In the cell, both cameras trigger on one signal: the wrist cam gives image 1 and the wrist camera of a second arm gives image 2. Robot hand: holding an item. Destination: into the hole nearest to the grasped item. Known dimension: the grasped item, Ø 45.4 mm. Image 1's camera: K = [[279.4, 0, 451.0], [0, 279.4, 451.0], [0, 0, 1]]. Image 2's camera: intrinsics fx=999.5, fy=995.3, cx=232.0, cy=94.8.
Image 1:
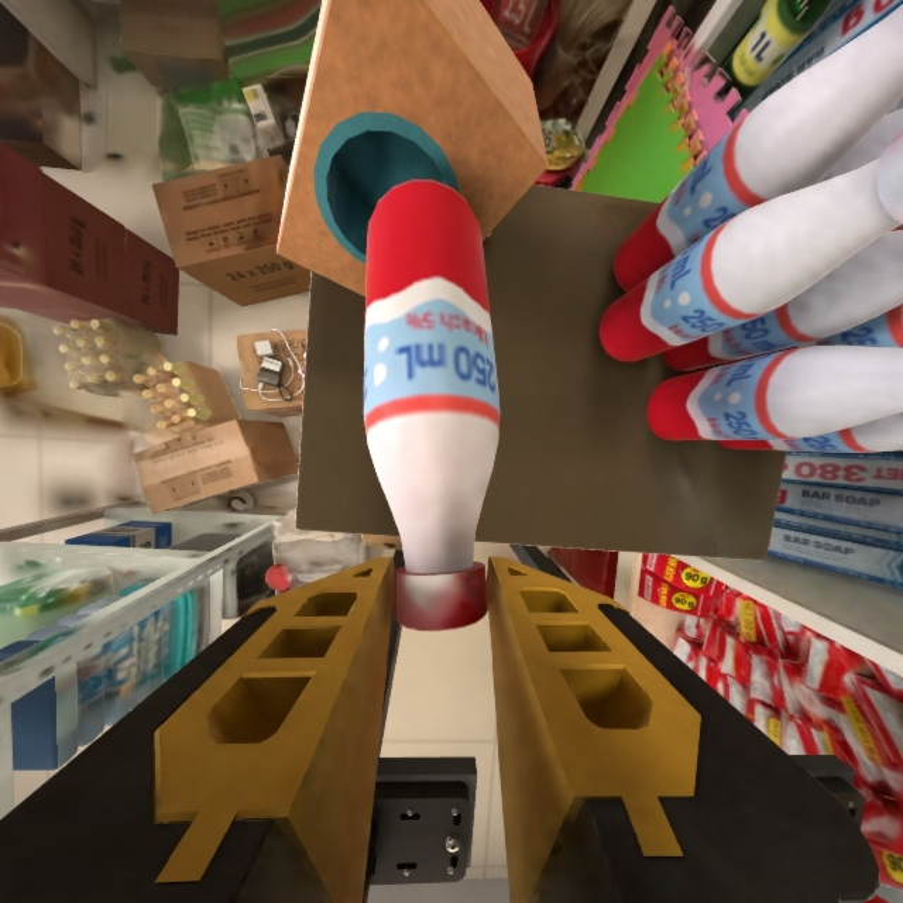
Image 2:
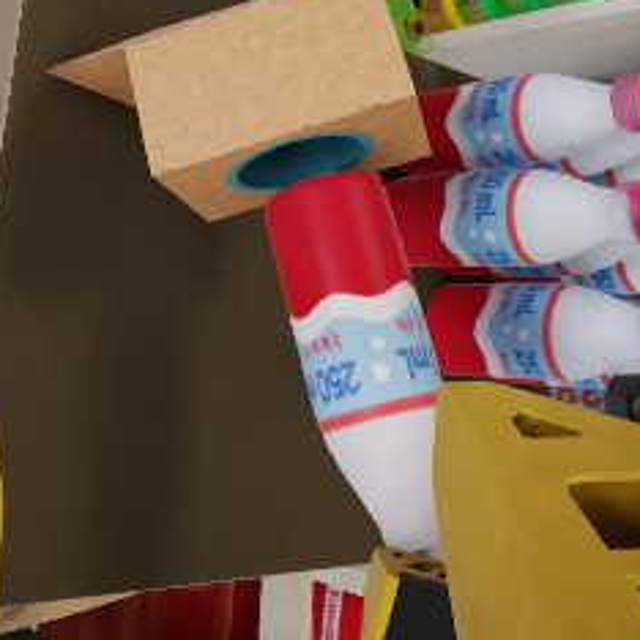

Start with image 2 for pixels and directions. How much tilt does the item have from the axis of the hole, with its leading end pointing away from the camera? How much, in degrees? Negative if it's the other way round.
-1
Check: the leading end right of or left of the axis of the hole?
Right
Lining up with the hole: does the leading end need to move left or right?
Left
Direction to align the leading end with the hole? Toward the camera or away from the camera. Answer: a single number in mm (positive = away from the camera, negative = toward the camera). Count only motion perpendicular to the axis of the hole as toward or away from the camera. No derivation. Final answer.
-13.1
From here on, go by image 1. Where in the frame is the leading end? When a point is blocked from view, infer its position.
(425, 239)
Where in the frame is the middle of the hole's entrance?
(391, 212)
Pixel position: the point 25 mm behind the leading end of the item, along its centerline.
(427, 289)
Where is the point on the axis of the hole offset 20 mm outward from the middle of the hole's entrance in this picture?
(390, 250)
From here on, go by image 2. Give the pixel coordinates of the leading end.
(321, 189)
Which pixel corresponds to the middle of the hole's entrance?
(299, 163)
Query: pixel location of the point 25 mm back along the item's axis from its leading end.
(338, 253)
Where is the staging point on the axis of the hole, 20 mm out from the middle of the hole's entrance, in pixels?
(314, 214)
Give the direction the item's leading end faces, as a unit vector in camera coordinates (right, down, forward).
[-0.22, -0.90, 0.38]
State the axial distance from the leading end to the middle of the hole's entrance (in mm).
7.8 mm
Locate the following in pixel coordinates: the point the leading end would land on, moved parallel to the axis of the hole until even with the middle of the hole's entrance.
(315, 170)
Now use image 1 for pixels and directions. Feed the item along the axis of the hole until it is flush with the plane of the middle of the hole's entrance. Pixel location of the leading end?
(424, 225)
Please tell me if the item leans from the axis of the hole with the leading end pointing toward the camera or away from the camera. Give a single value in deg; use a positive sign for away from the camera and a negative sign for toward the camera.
-1
